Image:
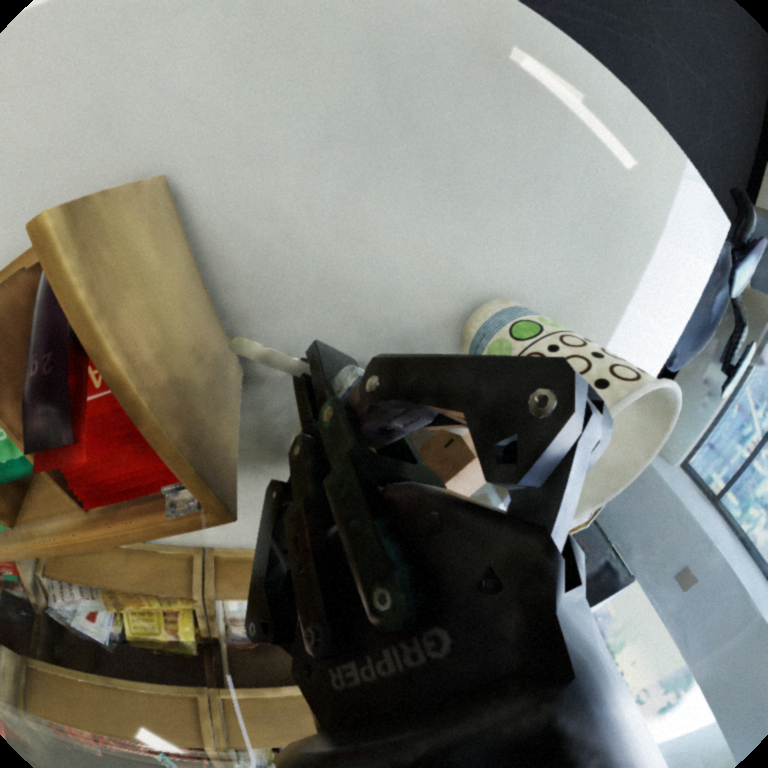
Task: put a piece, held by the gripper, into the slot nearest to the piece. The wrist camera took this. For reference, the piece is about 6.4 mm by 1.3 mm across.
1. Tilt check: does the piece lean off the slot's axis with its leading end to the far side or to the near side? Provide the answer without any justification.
Near side

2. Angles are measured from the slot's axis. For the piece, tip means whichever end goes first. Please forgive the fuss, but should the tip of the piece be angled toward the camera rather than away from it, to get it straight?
No

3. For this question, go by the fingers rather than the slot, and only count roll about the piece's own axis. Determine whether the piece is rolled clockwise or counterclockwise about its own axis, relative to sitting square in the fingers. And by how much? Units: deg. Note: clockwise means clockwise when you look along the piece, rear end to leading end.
Counterclockwise, 8 deg

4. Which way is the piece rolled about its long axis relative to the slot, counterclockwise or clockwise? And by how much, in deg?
Counterclockwise, 8 deg

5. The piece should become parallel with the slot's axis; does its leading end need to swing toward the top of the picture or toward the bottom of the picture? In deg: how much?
0 deg

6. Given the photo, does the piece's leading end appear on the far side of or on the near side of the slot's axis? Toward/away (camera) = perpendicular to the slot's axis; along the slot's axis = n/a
Near side
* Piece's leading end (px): (467, 432)
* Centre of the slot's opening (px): (449, 443)
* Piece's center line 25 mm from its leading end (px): (441, 422)
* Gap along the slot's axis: 1.2 mm
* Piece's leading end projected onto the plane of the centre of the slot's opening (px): (468, 432)
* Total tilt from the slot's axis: 6 deg
